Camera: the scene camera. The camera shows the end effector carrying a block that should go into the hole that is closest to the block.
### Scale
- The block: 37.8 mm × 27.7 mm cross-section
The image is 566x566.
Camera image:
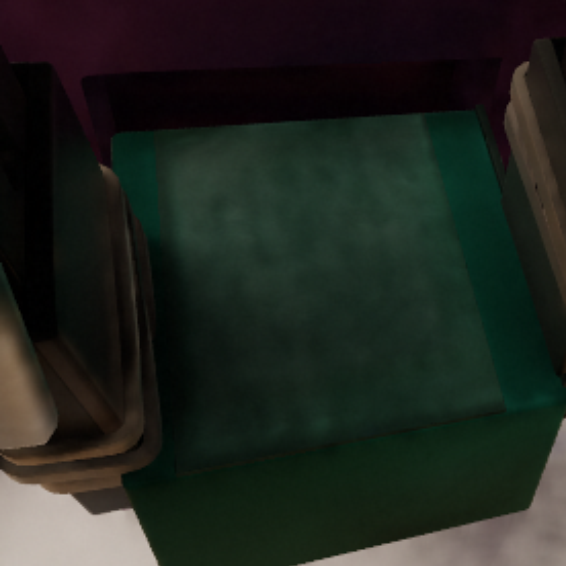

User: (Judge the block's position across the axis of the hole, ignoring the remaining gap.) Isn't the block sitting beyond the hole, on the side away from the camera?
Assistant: Yes
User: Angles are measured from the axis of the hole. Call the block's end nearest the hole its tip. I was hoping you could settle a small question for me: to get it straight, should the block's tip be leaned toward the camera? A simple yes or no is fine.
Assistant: Yes
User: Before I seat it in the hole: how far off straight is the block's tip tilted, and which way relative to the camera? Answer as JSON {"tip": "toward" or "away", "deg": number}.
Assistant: {"tip": "away", "deg": 4}
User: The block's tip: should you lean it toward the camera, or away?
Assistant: toward
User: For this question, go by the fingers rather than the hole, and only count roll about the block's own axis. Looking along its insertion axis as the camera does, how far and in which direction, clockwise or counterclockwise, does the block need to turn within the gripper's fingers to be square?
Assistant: It needs to turn 2° counterclockwise in the fingers.
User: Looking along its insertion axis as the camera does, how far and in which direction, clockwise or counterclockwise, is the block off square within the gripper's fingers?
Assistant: It's 2° clockwise off square in the fingers.
